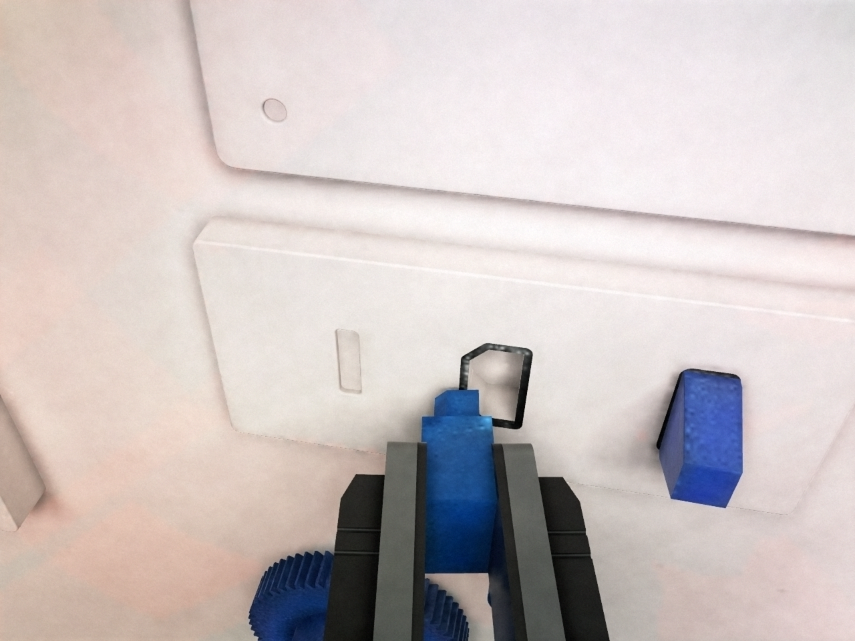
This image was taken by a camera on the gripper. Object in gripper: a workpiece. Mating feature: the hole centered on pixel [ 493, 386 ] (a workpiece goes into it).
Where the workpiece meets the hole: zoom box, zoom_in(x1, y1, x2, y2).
zoom_in(300, 270, 640, 610)
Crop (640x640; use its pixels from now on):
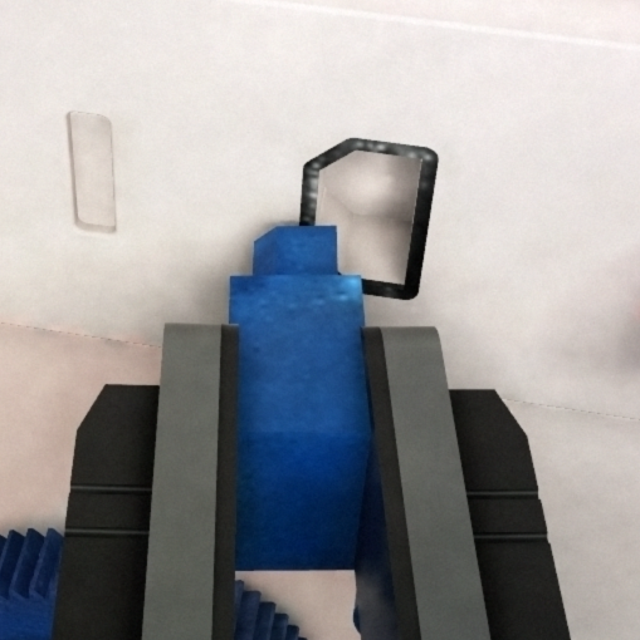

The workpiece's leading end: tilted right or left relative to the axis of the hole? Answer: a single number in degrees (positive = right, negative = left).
-10

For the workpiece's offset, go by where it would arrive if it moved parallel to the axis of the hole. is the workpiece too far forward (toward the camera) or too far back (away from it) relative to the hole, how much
too far back, 8.2 mm

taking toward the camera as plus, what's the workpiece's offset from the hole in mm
-8.2 mm

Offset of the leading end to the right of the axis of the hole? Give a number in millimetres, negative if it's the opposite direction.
-6.0
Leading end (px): (291, 282)
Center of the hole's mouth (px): (363, 220)
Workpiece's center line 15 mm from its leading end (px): (295, 401)
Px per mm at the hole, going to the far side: 7.1
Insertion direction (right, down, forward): [0.17, -0.64, 0.75]
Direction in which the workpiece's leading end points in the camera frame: [0.00, -0.65, 0.76]
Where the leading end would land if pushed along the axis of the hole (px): (295, 264)
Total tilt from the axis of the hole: 10 degrees
